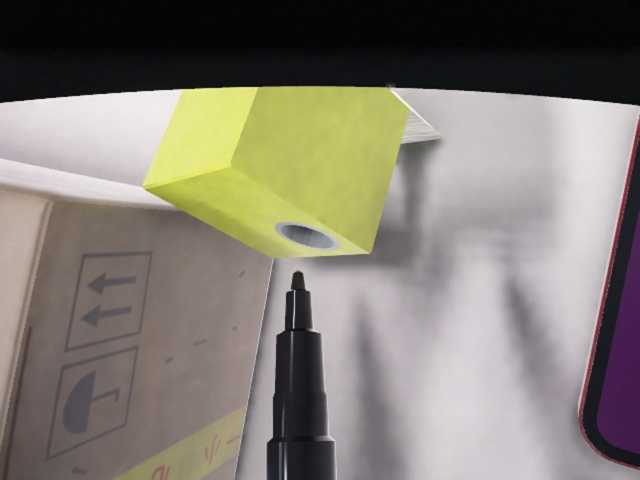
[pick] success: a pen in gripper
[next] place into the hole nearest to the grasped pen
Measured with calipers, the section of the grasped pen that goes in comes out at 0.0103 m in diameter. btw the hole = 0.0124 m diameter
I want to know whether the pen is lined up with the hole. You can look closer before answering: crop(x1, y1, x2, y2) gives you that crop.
crop(120, 170, 360, 410)
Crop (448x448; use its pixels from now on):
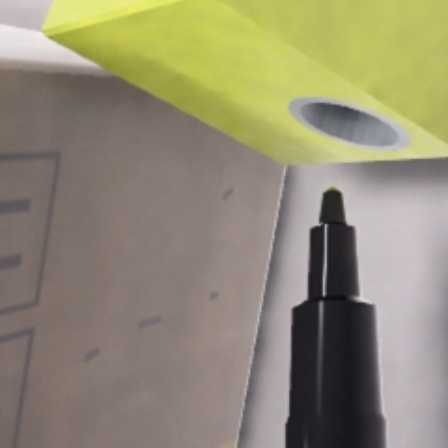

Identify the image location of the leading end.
(332, 185)

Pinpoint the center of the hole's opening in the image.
(349, 125)

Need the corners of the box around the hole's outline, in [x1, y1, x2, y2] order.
[299, 102, 399, 146]

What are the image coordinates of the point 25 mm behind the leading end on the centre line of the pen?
(336, 396)

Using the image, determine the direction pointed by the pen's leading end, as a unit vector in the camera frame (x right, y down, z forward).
[-0.03, -0.94, 0.33]

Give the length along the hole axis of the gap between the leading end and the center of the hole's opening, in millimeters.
6.7 mm

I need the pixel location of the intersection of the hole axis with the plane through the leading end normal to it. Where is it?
(333, 176)

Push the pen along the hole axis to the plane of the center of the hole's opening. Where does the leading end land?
(347, 135)

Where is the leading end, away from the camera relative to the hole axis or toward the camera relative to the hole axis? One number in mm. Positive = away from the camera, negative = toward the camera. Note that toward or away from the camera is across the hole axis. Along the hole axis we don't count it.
4.0

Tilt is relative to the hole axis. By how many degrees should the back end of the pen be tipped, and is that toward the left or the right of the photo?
17°, toward the left.

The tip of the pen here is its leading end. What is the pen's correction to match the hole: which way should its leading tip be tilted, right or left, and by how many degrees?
Right, 17 degrees
